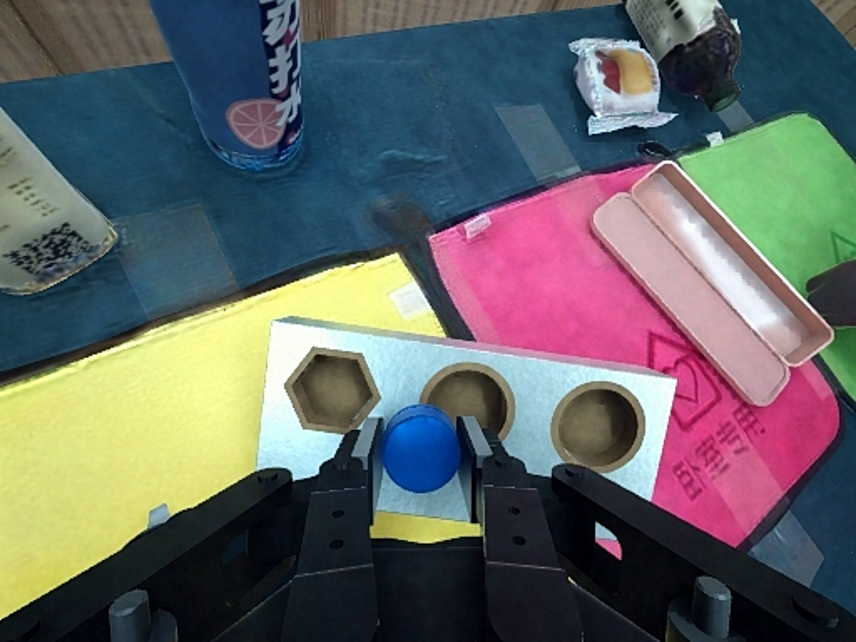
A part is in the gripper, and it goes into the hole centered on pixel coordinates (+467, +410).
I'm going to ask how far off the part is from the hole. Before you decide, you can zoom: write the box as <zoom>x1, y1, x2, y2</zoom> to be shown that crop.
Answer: <zoom>250, 280, 570, 600</zoom>
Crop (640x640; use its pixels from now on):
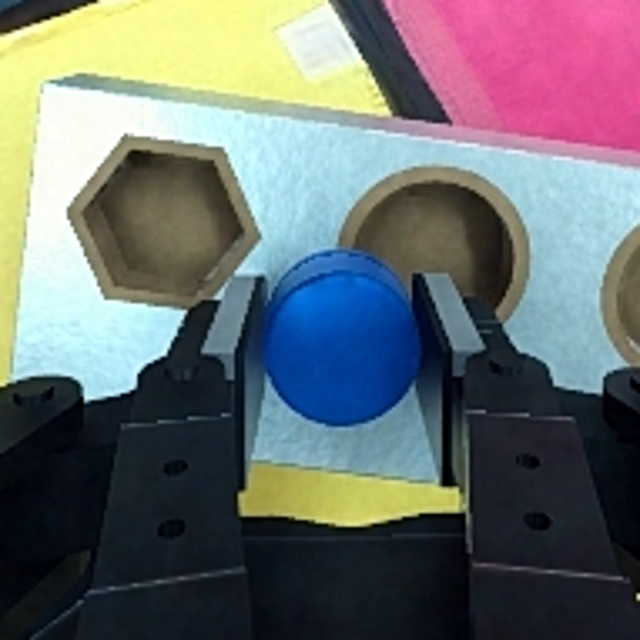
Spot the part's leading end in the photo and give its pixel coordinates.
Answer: (339, 320)
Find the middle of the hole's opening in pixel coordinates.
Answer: (433, 260)
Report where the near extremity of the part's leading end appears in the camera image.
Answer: (327, 248)
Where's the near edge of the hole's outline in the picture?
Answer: (420, 181)
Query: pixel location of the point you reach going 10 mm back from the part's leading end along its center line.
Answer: (340, 337)
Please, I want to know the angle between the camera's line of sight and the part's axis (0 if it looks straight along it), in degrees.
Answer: 19
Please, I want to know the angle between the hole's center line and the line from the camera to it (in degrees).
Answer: 20
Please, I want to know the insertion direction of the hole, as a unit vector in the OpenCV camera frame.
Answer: [-0.02, -0.10, 0.99]
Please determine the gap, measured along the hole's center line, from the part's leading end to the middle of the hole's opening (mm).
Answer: 4.9
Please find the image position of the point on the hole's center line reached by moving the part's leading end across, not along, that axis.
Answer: (436, 269)
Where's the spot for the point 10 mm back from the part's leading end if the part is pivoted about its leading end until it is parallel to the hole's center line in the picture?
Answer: (340, 341)
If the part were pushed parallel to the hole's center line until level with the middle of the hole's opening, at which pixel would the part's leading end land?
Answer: (339, 310)
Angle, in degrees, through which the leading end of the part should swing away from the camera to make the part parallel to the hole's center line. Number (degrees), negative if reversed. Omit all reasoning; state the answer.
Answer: -4
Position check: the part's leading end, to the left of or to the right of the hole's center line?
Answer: left
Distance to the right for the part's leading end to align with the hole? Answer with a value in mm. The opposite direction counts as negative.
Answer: +21.2
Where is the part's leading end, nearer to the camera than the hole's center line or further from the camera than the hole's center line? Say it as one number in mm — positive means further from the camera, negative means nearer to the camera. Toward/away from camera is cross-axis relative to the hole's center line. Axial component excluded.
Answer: +7.3
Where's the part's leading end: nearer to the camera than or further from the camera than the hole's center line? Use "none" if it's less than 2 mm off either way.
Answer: further
